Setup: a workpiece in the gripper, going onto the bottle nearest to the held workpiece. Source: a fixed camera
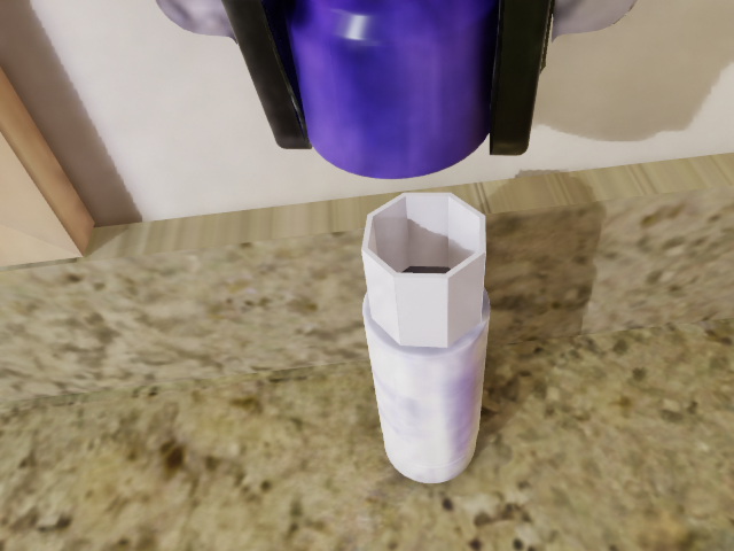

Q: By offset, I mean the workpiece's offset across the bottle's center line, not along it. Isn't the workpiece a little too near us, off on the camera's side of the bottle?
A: Yes

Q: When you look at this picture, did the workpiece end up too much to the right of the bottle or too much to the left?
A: left

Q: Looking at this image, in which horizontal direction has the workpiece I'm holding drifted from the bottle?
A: To the left.
